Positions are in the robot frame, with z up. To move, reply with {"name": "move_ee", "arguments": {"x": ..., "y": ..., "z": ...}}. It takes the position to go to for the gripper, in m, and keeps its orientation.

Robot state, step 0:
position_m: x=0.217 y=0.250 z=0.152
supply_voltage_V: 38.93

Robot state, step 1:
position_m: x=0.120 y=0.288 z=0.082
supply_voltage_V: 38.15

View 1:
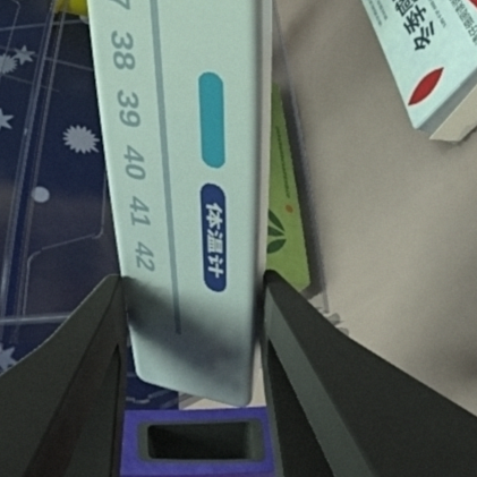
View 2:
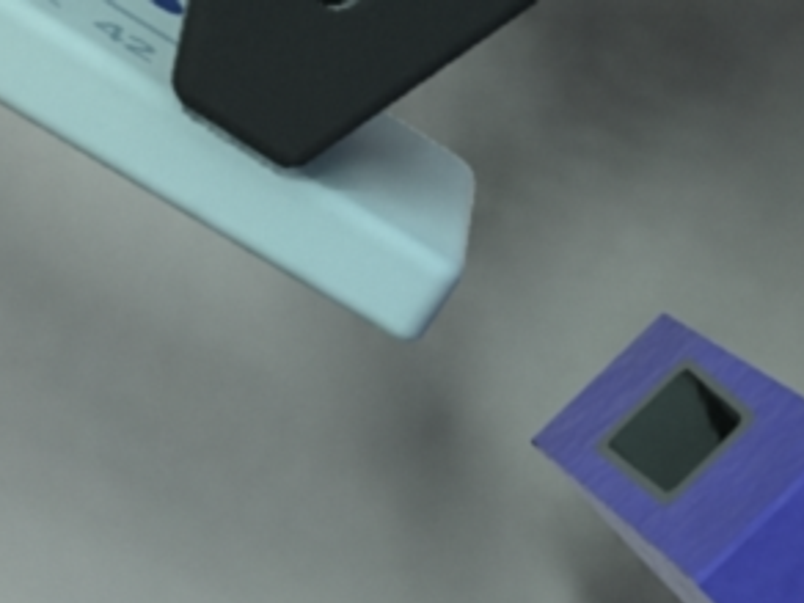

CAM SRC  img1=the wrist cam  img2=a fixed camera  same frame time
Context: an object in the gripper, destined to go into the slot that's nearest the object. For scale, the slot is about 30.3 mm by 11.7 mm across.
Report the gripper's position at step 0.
x=0.217 y=0.250 z=0.152
